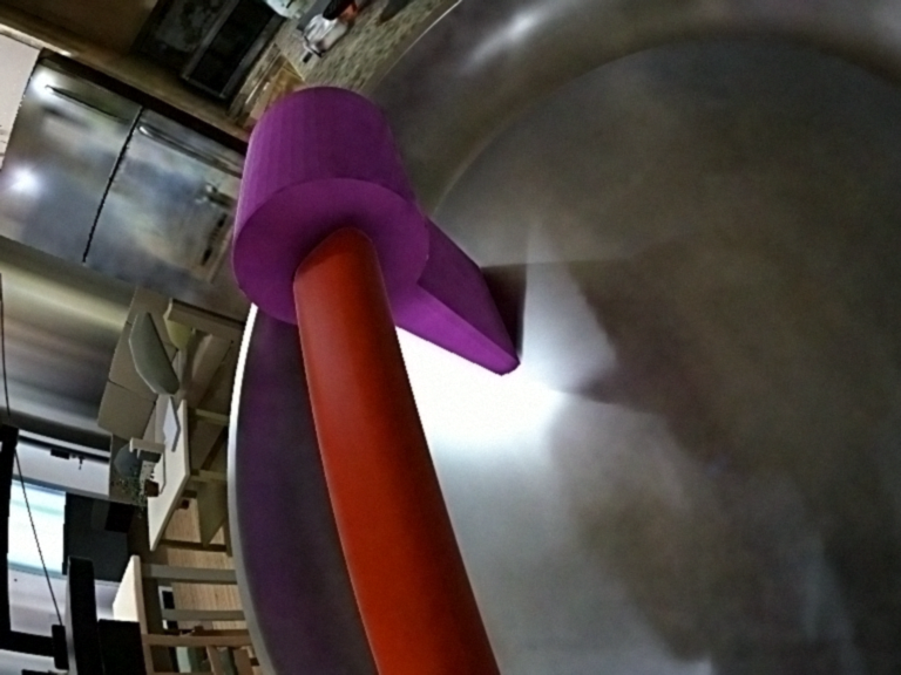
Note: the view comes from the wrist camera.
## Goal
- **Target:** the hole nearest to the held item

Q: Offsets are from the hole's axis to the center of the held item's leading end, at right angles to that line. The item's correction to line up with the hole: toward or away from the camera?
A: Away

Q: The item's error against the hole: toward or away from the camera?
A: Toward

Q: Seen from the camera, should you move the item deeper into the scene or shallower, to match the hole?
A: Deeper

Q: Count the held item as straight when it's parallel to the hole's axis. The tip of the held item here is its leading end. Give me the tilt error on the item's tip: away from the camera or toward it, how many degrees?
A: Toward the camera, 2°

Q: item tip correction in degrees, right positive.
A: 2

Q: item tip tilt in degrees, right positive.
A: -2
